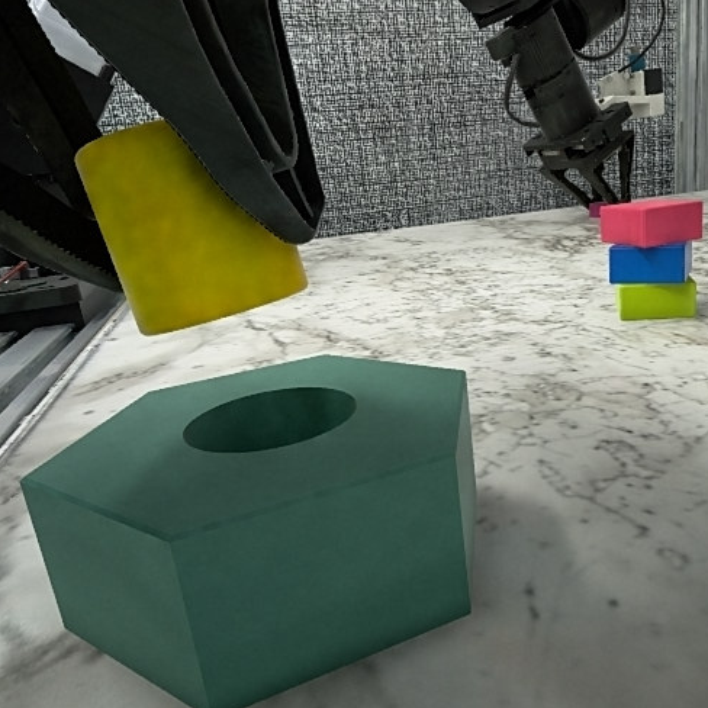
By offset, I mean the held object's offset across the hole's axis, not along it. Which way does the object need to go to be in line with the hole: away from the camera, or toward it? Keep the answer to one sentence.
It needs to go toward the camera.
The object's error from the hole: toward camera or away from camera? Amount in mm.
Away from camera, 2.7 mm.
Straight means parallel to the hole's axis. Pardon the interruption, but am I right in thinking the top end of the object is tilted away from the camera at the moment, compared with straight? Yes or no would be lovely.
Yes
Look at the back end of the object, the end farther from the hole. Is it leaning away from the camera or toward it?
Away
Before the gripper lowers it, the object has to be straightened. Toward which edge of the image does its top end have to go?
Right
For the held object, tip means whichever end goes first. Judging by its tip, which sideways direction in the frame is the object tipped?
Right
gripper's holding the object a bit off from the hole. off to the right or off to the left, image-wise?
to the left
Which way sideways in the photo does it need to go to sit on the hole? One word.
right
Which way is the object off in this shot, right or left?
It's off to the left.
